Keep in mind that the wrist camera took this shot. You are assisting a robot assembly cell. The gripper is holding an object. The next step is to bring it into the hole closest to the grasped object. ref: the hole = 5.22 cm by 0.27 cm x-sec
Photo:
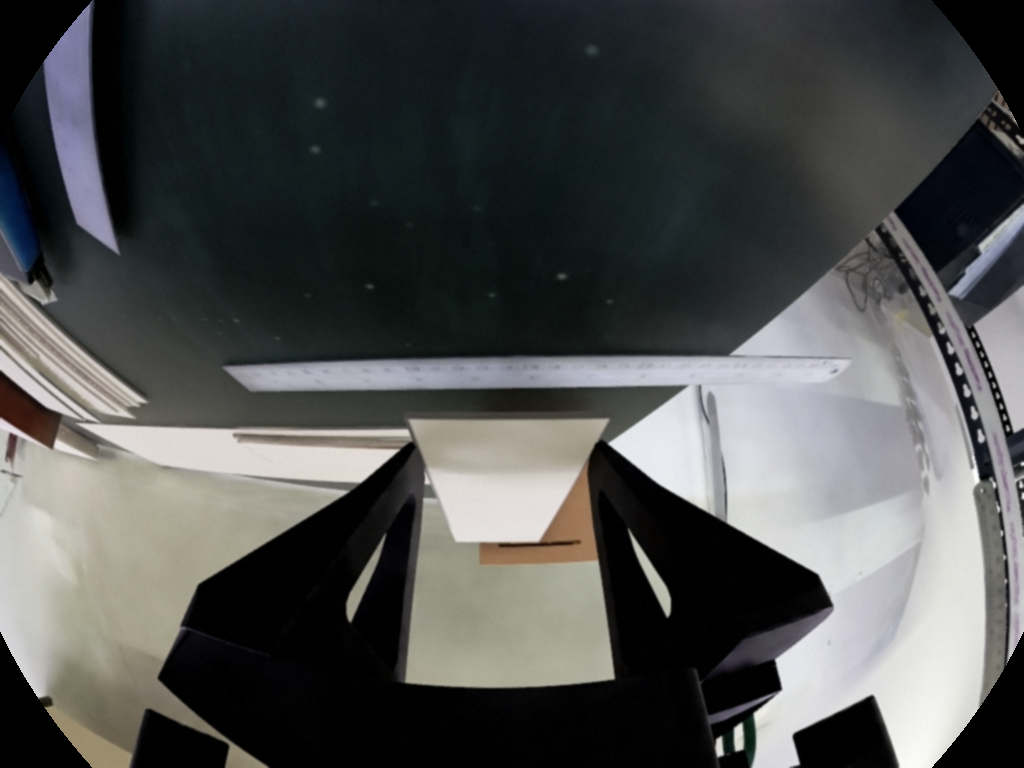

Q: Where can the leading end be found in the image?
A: (497, 541)
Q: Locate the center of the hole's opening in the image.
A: (540, 543)
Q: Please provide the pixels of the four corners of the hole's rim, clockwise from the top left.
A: (498, 542), (580, 539), (580, 544), (498, 546)
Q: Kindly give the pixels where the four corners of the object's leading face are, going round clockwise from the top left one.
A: (456, 539), (538, 538), (539, 541), (456, 542)
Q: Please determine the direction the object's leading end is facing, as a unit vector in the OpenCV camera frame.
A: [-0.05, 0.55, 0.83]
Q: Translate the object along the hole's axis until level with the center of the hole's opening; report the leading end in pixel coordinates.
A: (497, 541)
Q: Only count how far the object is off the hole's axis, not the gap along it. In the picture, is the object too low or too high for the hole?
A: It's too high in the picture.
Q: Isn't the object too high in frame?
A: Yes
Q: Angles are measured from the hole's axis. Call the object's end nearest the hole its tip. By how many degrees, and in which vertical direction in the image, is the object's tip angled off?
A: 7° down
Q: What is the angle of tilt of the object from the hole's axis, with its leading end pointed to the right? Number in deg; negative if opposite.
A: -1
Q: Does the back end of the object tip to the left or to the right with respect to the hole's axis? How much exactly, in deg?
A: Right, 1°
